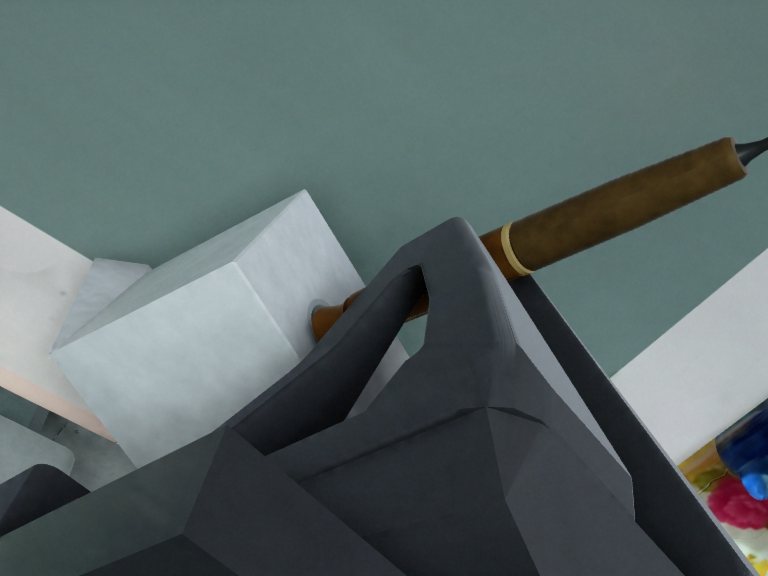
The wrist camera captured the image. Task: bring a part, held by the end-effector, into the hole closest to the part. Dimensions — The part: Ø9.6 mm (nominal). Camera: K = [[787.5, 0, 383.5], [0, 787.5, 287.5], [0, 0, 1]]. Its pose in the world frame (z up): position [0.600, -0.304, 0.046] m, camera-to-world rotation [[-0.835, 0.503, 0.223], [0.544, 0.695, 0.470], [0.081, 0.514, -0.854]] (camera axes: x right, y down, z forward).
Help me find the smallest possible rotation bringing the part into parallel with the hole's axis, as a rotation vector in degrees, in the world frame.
[-1, -10, -6]
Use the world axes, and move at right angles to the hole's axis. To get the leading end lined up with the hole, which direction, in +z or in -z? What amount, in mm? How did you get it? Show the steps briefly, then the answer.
Move down in the image ≈ -0.2 mm, along [0.13, 0.84, 0.52]
Move away from the camera ≈ 8.2 mm, along [-0.20, 0.54, -0.82]
z: -0.2 × 0.52 + 8.2 × -0.82 = -6.8 mm
=> 6.8 mm -z
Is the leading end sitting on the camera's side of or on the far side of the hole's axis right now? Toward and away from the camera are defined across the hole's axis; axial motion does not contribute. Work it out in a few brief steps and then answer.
Leading end at (327, 329), hole at (327, 328)
Gap along the axis ≈ 4.7 mm
Pushed straight in, it lands at (309, 336)
Its miss has a component of 19.5 px towards the camera
Scale that way ≈ 2.38 px/mm
Offset = 19.5 / 2.38 = 8.2 mm
=> Camera's side
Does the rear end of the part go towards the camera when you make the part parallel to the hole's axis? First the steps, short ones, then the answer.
If it were straight, the part would be seen about 60° from end-on
It's seen about 48° from end-on
Its rear end leans 60 - 48 = 12° towards the camera, so its leading end points away from the camera
=> No
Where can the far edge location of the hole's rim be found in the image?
(338, 323)
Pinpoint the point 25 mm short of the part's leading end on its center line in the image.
(418, 290)
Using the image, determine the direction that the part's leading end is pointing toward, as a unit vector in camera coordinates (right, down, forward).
[-0.73, 0.32, 0.60]
